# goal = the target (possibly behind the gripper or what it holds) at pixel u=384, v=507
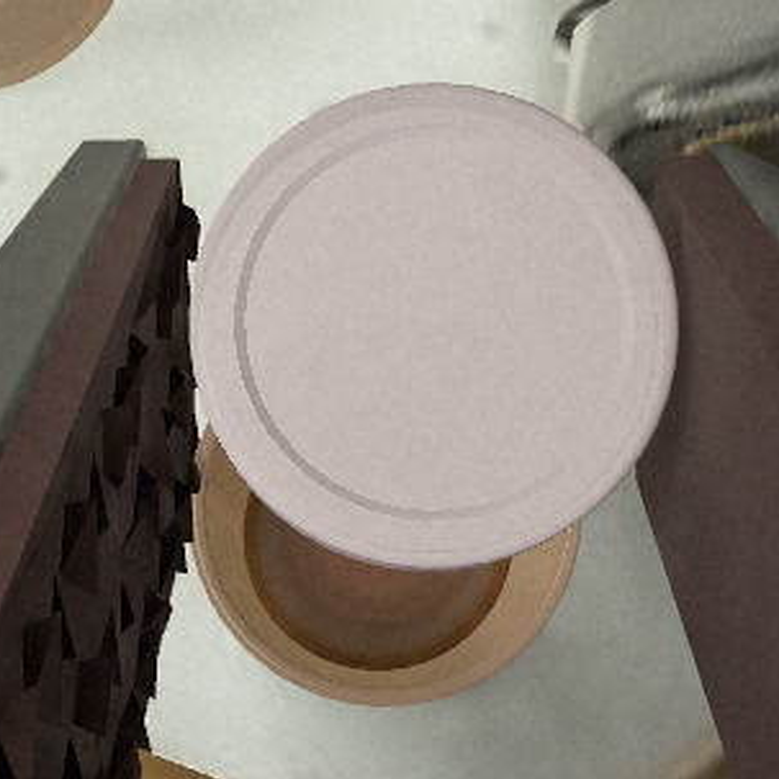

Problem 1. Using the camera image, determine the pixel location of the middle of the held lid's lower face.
x=429, y=338

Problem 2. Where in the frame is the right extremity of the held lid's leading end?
x=662, y=338

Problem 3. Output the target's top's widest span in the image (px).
400 px

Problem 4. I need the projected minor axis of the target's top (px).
389 px

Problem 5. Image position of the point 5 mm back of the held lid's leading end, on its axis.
x=433, y=322

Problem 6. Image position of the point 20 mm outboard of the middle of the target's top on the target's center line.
x=394, y=479

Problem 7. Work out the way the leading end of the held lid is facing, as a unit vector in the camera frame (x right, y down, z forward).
[0.01, 0.08, 1.00]

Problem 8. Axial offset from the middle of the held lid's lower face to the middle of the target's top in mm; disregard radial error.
Can't tell exactly when looking along the axis: probably 2 to 13 mm. A side view would settle it.

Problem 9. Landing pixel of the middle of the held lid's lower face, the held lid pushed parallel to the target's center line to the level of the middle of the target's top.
x=423, y=357

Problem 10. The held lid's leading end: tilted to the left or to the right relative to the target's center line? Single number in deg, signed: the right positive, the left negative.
0.2

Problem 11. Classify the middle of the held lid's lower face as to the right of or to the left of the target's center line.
right

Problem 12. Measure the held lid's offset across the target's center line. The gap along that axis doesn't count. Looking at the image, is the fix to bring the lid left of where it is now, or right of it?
The fix is to bring it left.

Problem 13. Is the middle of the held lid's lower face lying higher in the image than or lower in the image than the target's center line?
higher

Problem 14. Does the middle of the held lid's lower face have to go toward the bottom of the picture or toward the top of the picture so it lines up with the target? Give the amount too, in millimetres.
down, 8.2 mm
